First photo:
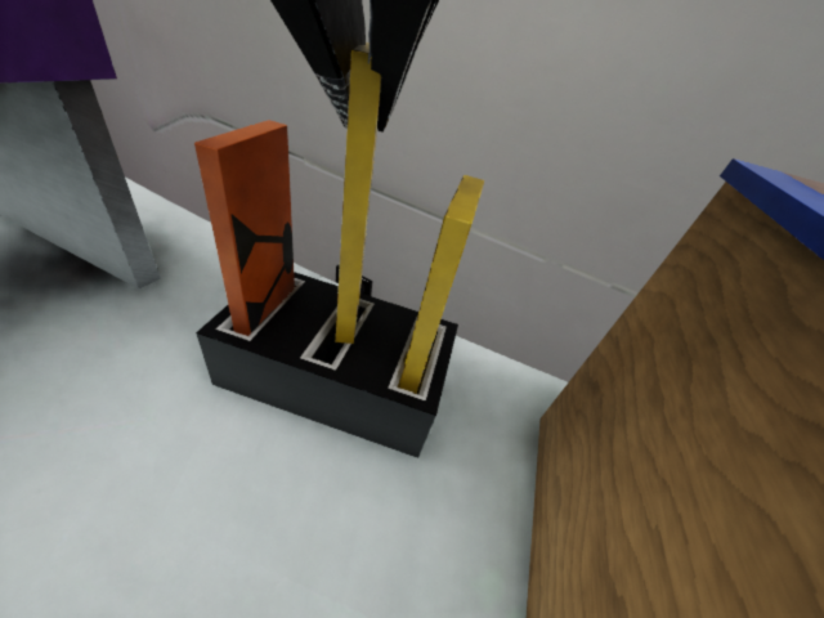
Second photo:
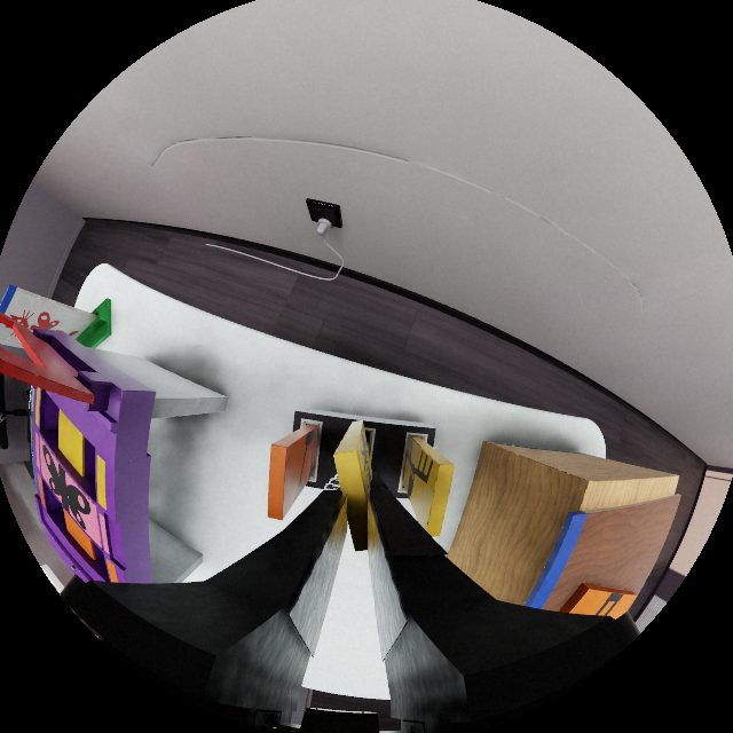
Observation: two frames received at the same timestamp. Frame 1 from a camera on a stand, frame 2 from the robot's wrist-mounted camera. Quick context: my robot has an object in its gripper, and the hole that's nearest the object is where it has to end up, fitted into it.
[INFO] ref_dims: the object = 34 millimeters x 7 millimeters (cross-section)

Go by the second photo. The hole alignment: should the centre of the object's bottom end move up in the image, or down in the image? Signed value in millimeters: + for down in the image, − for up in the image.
8.0

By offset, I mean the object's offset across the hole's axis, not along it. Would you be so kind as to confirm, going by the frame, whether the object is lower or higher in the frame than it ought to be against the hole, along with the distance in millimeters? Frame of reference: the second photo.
Higher, 8.0 mm

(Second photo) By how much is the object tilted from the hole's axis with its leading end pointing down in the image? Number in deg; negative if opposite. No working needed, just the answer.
0.8

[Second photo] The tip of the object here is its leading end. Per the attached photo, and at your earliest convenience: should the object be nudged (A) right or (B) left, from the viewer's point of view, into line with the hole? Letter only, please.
B

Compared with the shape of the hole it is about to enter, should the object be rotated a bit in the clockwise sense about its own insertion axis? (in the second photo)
Yes

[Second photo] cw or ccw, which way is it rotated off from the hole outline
ccw

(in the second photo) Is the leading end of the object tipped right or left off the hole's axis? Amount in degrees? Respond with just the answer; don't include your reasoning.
right, 0.4°

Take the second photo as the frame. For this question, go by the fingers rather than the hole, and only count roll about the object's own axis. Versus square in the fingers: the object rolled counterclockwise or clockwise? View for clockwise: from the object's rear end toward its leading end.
counterclockwise

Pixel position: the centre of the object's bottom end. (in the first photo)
(348, 314)

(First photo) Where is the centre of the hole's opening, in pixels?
(341, 327)

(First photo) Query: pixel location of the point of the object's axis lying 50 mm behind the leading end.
(358, 203)

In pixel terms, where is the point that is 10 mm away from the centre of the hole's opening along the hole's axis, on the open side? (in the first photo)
(342, 309)

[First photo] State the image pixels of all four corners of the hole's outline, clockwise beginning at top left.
(347, 297), (369, 304), (333, 365), (307, 356)

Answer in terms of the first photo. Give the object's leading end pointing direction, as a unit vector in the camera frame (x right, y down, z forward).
[-0.18, 0.76, 0.63]

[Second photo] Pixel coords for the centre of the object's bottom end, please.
(362, 447)

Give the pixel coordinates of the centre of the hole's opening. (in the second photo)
(360, 458)

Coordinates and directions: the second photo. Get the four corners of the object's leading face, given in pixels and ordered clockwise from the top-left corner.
(351, 421), (362, 420), (372, 471), (361, 472)

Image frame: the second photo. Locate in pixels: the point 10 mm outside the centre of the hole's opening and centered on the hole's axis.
(360, 462)

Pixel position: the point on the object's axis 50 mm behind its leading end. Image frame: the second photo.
(359, 468)

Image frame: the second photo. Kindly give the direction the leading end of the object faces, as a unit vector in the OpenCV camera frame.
[0.00, 0.11, 0.99]

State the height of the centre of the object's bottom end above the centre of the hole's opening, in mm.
0.6 mm

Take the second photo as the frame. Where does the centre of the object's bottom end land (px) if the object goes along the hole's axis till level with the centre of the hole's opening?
(362, 446)

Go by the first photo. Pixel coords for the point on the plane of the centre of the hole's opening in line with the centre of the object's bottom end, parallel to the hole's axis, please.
(348, 315)

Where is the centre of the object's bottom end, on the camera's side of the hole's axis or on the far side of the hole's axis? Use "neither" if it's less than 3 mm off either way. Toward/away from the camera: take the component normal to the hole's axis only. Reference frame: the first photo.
far side

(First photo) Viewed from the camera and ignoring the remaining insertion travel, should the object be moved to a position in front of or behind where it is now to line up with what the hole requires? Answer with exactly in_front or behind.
in_front
